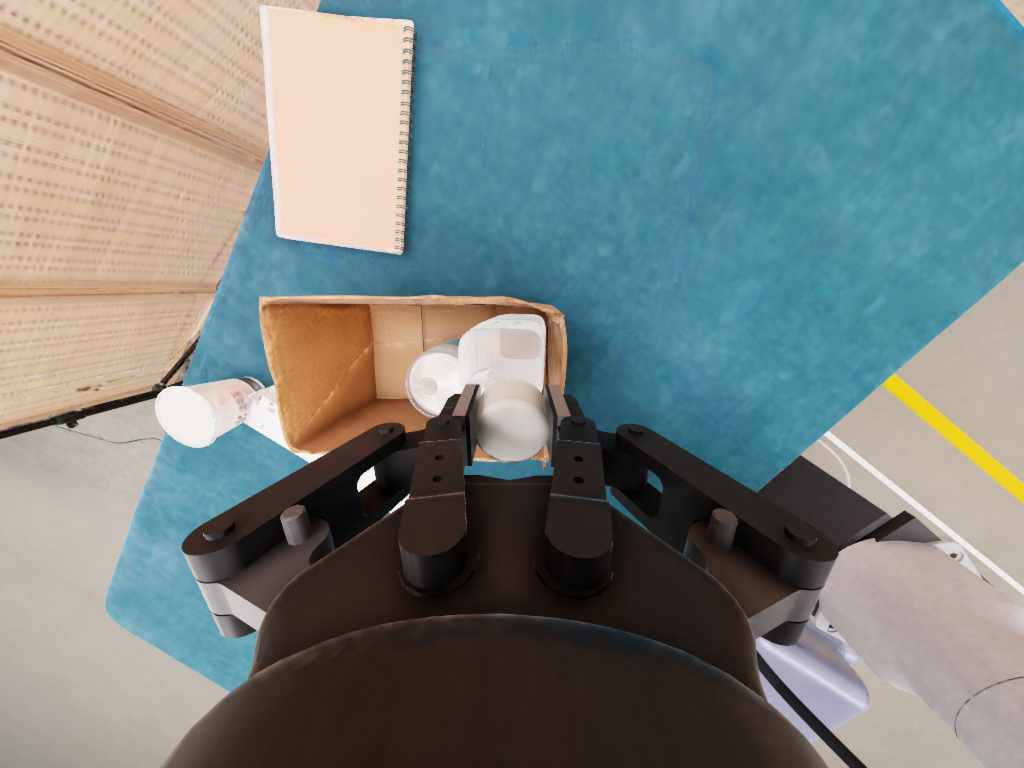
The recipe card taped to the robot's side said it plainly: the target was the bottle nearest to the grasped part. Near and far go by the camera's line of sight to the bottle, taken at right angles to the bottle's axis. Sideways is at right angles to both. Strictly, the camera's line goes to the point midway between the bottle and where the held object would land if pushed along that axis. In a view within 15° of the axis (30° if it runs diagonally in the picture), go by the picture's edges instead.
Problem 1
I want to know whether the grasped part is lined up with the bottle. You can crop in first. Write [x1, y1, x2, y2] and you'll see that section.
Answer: [400, 340, 570, 510]
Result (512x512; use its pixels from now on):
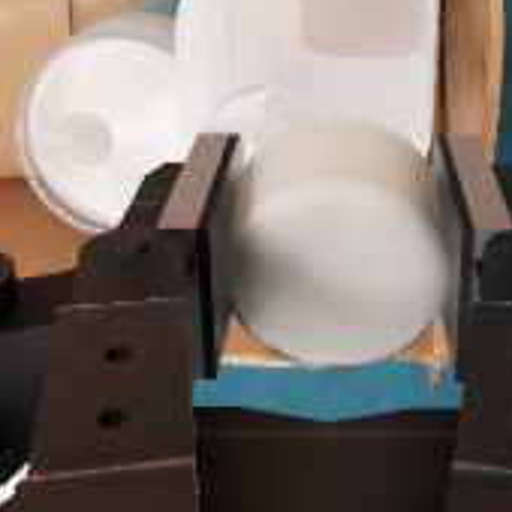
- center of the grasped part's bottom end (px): [338, 209]
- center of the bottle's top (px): [259, 183]
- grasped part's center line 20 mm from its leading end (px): [335, 281]
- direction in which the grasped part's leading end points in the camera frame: [0.02, -0.43, 0.90]
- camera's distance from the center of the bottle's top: 17.1 cm
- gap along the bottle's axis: 1.35 cm
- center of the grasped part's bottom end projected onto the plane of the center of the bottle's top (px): [347, 181]
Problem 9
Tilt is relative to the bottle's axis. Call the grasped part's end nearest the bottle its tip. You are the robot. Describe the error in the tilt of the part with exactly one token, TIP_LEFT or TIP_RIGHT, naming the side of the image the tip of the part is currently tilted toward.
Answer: TIP_LEFT
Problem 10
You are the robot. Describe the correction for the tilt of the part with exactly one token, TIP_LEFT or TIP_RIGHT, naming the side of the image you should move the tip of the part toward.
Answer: TIP_RIGHT
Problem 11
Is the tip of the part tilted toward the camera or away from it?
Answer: toward
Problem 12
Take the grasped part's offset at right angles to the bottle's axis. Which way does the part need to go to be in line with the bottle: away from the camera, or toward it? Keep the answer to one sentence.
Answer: It needs to go away from the camera.
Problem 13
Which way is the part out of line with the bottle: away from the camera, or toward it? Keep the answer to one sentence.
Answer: It is out of line toward the camera.
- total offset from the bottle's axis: 1.52 cm
